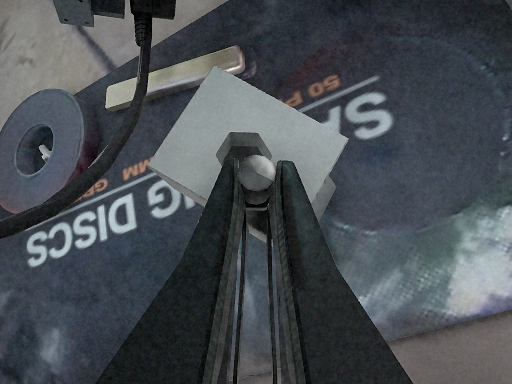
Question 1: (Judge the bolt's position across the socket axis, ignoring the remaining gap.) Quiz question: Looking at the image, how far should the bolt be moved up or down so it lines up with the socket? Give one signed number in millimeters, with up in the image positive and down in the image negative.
+12.2 mm
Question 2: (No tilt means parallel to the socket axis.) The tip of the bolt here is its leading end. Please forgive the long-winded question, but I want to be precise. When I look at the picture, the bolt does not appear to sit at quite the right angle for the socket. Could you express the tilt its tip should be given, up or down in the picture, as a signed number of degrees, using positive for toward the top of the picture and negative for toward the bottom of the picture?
+2°
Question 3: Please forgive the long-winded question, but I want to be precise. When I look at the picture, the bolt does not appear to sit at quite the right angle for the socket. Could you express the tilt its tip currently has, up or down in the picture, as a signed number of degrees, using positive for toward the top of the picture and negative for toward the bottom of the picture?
-2°
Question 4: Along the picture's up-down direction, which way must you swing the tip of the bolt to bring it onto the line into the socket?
Upward
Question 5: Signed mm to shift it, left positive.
3.4 mm
